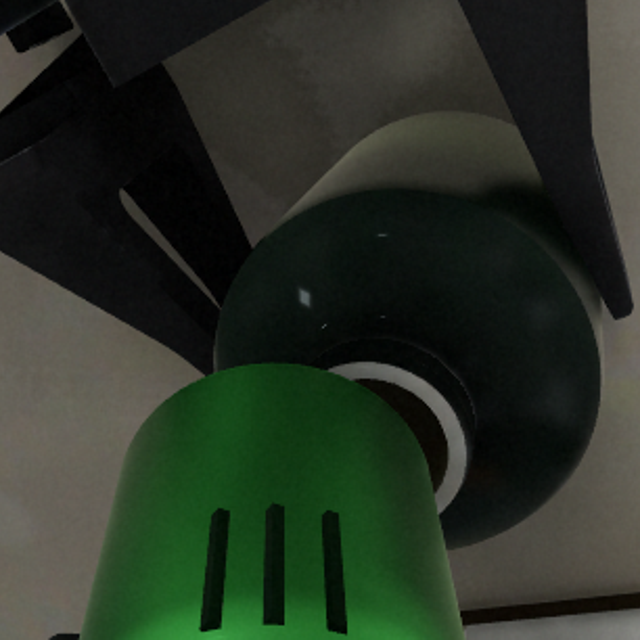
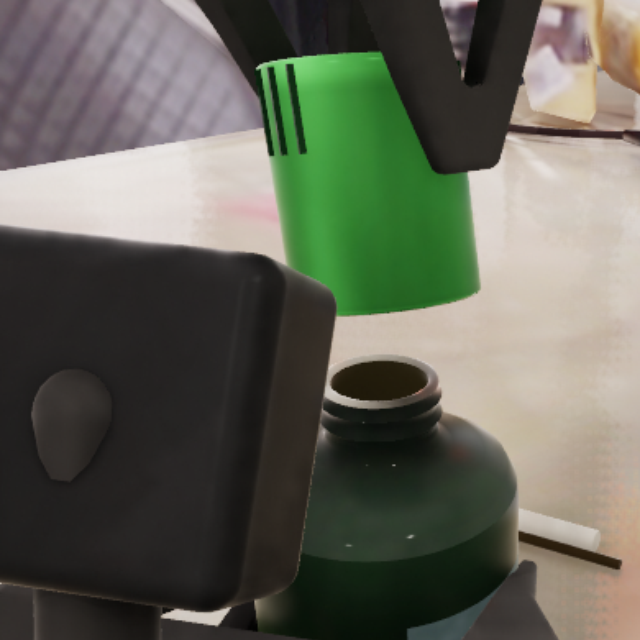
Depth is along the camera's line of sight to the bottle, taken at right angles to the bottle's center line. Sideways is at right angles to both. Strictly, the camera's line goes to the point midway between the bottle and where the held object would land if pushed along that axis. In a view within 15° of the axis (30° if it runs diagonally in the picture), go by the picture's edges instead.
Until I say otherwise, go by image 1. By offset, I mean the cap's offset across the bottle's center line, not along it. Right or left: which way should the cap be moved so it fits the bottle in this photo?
right
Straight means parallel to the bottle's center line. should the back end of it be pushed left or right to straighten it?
left
